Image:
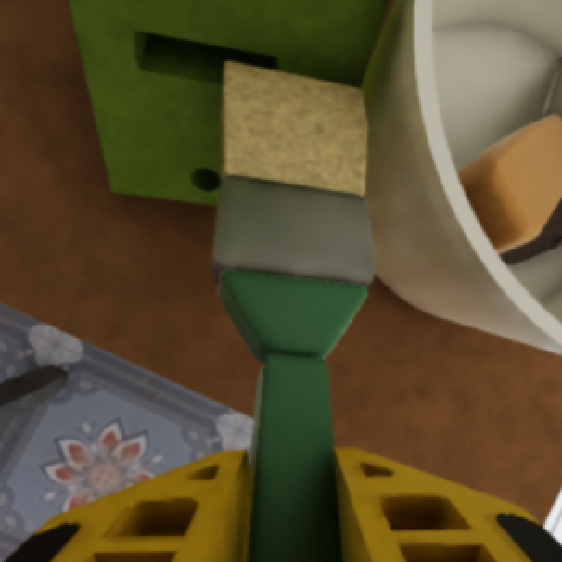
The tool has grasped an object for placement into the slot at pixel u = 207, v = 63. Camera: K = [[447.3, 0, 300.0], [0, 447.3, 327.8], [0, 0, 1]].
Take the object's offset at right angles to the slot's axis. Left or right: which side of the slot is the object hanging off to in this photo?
right

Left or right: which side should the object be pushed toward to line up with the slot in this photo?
left

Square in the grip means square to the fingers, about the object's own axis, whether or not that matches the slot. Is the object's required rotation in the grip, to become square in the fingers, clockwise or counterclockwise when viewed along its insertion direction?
Counterclockwise

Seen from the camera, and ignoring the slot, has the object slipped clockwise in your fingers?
Yes

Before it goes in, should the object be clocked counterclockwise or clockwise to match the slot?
counterclockwise

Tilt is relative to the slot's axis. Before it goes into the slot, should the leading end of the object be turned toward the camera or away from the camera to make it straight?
away

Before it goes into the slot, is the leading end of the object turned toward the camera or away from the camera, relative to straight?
toward

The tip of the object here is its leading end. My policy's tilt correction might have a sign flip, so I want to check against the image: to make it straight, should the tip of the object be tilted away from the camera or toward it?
The tip should be tilted away from the camera.
